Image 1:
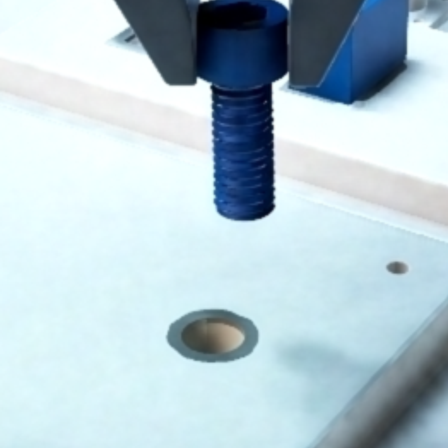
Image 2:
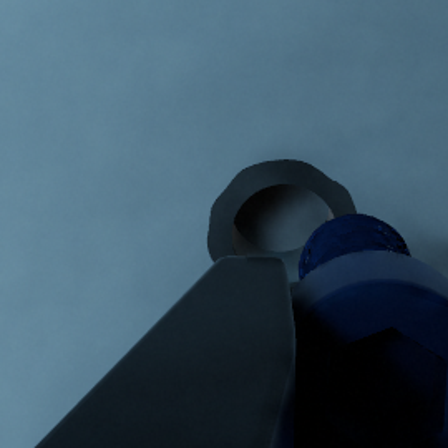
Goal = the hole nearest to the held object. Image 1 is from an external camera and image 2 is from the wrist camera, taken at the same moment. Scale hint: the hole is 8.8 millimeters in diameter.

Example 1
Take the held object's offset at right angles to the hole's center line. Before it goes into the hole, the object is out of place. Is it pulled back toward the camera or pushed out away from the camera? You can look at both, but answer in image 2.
Pulled back

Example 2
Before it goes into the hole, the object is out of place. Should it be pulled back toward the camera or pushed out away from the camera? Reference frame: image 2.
Pushed out

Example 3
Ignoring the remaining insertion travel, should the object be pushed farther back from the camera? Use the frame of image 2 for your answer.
Yes.

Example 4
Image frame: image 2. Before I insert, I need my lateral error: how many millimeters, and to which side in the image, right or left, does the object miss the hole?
4.8 mm, right

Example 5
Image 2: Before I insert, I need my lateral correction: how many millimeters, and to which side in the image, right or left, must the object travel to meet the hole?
4.8 mm, left

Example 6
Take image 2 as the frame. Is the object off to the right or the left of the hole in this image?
The right

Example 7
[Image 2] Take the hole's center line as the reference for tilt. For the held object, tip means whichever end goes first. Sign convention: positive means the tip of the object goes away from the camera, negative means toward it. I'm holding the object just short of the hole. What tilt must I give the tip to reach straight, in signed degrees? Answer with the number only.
-5

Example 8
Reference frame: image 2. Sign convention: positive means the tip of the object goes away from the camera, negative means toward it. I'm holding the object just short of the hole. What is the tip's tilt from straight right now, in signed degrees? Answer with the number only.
5

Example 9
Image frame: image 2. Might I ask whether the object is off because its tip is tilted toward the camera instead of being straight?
No
